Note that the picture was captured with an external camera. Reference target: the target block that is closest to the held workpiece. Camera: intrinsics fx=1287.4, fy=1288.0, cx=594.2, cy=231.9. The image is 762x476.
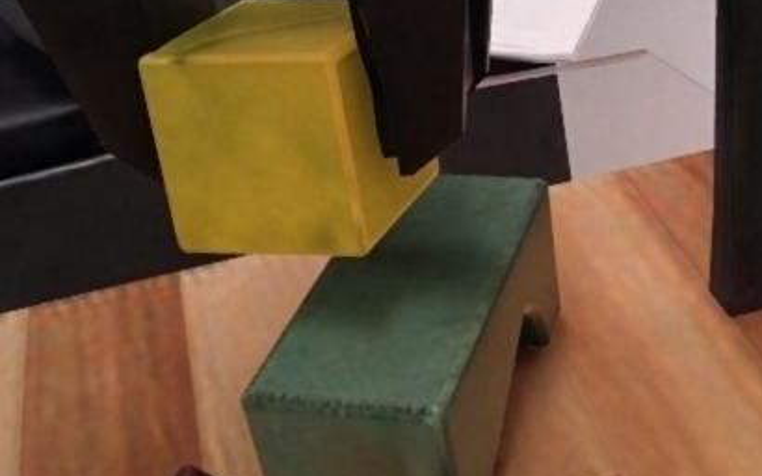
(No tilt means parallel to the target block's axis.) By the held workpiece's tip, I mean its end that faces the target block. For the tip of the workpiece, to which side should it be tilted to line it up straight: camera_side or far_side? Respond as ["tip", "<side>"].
["tip", "far_side"]
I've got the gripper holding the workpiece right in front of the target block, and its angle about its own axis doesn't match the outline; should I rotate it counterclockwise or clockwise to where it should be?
Rotate it 2.0° counterclockwise.
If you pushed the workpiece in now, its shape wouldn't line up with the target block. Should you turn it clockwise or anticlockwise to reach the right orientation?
Turn it anticlockwise.
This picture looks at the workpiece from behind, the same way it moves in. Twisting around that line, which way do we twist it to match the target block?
Counterclockwise.
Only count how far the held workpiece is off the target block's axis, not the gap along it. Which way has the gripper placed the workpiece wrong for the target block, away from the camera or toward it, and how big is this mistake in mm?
Away from the camera, 3 mm.
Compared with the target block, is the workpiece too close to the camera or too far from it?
Too far
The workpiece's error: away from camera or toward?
Away from the camera.
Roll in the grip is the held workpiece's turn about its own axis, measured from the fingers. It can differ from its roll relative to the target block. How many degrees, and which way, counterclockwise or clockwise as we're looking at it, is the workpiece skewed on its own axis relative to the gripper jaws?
8.0 degrees clockwise
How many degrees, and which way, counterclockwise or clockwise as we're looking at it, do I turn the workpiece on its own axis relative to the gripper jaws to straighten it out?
8.0 degrees counterclockwise
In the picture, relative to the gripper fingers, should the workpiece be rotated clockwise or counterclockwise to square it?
It should be rotated counterclockwise.
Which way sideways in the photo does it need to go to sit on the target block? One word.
right
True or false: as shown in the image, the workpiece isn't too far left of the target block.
False
